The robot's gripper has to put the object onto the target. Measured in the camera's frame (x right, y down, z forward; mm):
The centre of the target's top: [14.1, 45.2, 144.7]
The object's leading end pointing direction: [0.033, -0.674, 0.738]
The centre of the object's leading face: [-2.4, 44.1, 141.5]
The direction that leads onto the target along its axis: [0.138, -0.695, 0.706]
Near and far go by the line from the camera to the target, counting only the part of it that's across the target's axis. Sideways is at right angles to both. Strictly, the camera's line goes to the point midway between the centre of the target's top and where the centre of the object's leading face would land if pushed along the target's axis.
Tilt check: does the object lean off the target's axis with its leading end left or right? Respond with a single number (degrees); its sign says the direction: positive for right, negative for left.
-6

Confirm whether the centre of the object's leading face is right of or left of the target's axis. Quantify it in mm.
Left, 16 mm

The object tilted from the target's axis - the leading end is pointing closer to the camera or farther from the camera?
Farther

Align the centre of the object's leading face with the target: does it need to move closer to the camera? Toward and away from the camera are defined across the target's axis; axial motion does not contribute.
No
